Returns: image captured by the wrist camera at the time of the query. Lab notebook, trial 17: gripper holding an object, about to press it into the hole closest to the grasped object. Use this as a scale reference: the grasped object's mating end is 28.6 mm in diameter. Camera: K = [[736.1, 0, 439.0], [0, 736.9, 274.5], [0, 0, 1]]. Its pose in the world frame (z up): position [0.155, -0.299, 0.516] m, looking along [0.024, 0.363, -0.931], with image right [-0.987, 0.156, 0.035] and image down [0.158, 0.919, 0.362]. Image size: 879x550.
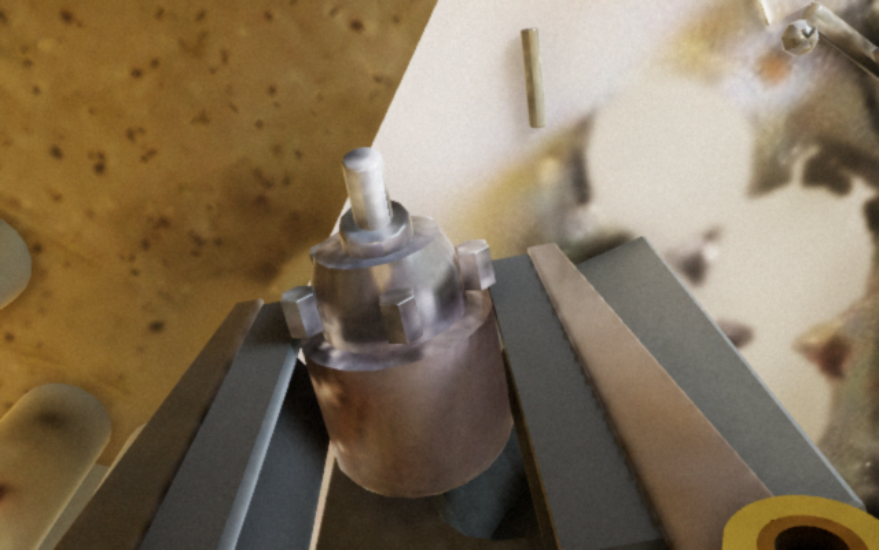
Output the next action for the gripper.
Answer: Tilt the object's back end 14 degrees to the left and 6 degrees further from the camera, pivoting on its leading end. Move the object 14 mm to the right and 11 mm nearer to the camera. Then guide it straight in.

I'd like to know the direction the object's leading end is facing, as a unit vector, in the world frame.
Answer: [-0.04, 1.00, -0.06]

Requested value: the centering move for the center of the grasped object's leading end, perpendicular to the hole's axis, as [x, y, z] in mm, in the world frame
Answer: [-15.5, -4.7, 8.2]

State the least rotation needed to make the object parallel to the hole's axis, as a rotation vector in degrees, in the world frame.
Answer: [3, 1, 15]

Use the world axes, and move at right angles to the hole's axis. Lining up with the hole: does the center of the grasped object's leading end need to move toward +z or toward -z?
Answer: +z

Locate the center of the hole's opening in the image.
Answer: (536, 449)

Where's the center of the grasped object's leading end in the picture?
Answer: (426, 440)

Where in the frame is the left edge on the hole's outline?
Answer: (435, 507)

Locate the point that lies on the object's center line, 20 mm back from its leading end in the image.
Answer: (399, 333)

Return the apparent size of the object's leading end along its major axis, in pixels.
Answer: 173

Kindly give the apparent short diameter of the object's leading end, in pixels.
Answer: 106

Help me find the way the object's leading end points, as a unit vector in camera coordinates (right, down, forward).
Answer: [0.19, 0.89, 0.42]

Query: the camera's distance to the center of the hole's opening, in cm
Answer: 11.3 cm

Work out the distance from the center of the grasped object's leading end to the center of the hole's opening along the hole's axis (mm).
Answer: 4

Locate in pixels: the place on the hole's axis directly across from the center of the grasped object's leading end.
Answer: (526, 430)

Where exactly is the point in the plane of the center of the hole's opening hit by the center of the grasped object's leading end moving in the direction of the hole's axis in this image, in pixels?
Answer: (436, 458)

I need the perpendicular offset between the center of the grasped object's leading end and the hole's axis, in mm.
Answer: 18
